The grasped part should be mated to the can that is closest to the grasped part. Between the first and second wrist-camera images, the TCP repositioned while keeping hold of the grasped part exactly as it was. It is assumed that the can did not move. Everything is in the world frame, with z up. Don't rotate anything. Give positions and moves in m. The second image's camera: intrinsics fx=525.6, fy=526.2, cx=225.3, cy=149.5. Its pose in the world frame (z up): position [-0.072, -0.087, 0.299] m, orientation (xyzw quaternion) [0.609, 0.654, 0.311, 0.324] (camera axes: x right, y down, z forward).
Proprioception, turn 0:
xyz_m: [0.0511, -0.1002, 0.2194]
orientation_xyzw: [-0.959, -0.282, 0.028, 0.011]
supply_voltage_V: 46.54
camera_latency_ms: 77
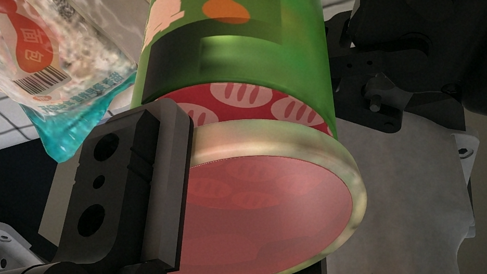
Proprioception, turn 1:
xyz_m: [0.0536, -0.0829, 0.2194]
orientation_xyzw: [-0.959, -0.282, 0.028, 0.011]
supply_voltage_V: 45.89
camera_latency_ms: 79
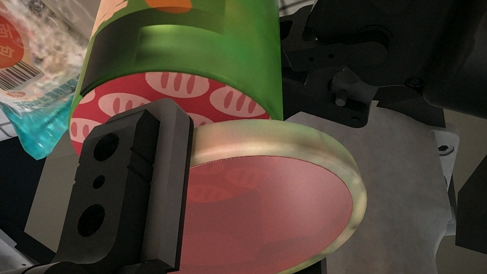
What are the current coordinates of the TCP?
[0.0536, -0.0829, 0.2194]
